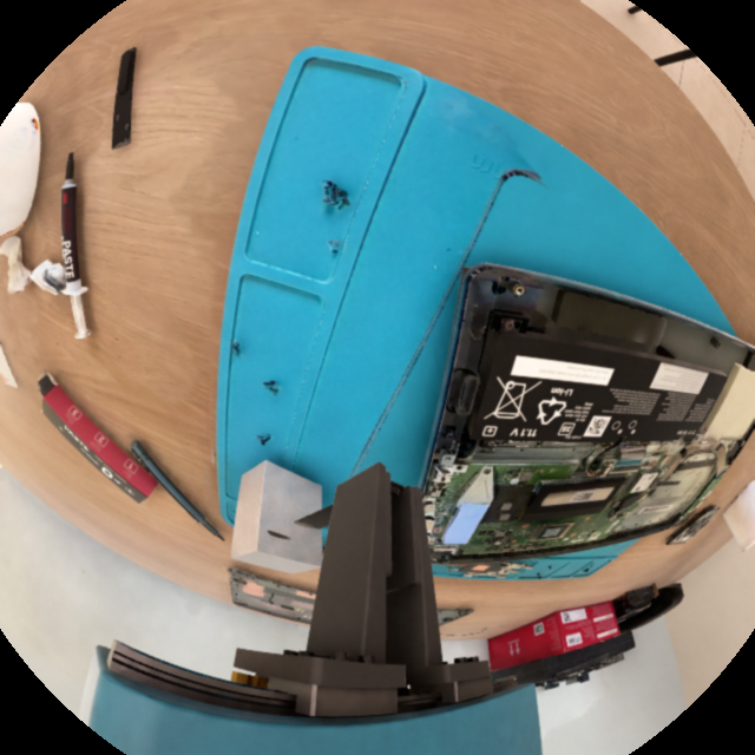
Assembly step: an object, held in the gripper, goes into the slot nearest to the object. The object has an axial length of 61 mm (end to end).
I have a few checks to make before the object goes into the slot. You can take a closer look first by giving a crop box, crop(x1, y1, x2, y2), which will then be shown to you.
crop(240, 450, 370, 580)
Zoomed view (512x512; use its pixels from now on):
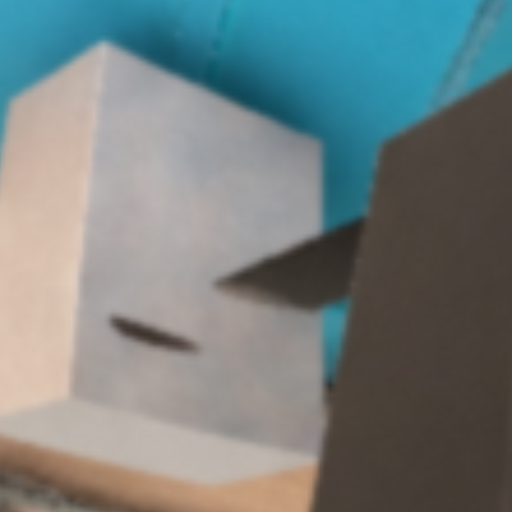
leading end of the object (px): (257, 301)
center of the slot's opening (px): (155, 337)
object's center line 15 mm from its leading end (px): (329, 272)
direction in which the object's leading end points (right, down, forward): [-0.72, 0.54, 0.44]
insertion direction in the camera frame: [-0.77, 0.52, 0.38]
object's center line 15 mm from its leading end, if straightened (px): (337, 271)
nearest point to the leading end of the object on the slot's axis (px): (268, 298)
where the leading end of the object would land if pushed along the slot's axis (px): (145, 340)
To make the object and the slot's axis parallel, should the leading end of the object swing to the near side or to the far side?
near side
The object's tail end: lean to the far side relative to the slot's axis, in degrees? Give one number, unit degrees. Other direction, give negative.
-5
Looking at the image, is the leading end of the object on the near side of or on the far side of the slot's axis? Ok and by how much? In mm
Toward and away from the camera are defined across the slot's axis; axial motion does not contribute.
near side, 1.9 mm
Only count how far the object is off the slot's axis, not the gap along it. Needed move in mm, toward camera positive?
-1.9 mm
